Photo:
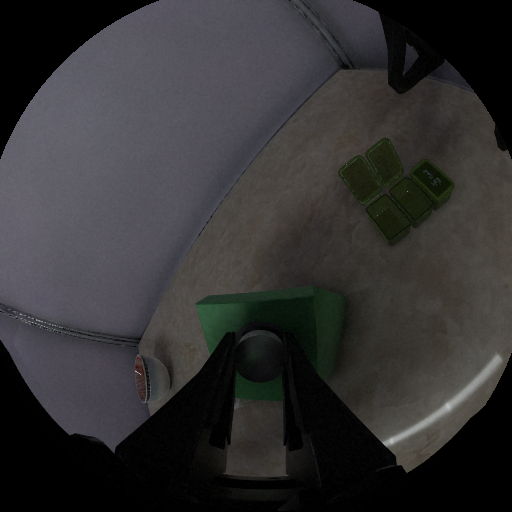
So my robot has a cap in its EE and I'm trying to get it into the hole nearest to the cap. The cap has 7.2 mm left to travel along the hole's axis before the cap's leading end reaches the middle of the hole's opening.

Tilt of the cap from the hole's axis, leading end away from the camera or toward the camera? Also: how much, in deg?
21 deg away
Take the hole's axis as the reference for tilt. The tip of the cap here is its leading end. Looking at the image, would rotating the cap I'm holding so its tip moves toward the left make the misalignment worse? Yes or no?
Yes
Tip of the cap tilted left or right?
Left
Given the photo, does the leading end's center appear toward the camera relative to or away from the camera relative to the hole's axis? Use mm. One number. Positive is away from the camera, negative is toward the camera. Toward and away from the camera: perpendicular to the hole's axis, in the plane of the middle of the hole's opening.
-0.5
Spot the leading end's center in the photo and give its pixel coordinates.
[260, 352]
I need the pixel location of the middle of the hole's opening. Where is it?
[262, 346]
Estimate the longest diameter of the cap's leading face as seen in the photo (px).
49
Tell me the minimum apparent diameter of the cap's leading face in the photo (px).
44
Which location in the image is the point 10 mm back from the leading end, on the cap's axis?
[260, 358]
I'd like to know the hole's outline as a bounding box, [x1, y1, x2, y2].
[239, 325, 287, 365]
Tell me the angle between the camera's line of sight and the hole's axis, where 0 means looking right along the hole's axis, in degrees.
37
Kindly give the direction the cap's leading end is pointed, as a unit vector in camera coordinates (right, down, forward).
[0.03, 0.19, 0.98]
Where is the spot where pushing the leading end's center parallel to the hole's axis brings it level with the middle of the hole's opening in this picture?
[262, 346]
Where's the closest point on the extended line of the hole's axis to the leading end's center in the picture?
[260, 353]
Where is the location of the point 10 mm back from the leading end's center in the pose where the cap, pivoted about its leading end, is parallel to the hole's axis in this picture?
[256, 362]
